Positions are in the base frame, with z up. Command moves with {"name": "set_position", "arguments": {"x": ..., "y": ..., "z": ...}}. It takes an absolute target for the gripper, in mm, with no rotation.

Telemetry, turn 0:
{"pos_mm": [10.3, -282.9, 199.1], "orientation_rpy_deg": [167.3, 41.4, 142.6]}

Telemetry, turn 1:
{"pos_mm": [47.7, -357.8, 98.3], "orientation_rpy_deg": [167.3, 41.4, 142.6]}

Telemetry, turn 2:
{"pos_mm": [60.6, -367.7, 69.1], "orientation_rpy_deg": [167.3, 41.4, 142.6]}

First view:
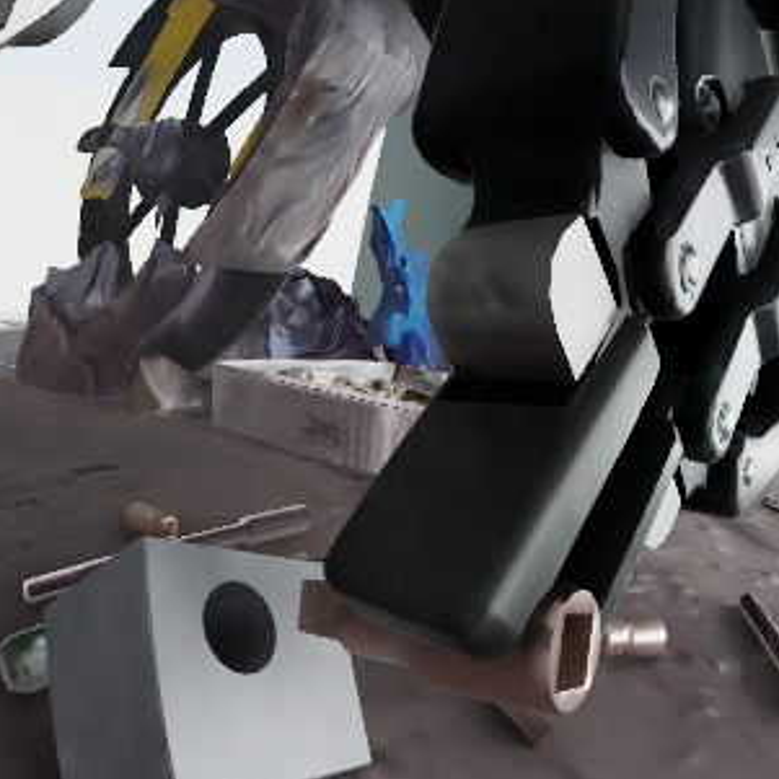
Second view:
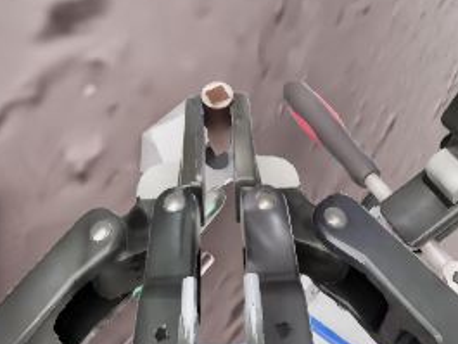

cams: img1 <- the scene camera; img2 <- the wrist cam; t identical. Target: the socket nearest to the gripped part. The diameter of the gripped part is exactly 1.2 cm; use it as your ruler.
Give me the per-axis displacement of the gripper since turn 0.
[50.3, -84.8, -130.0]

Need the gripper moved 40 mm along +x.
{"name": "set_position", "arguments": {"x": 100.6, "y": -367.7, "z": 69.1}}
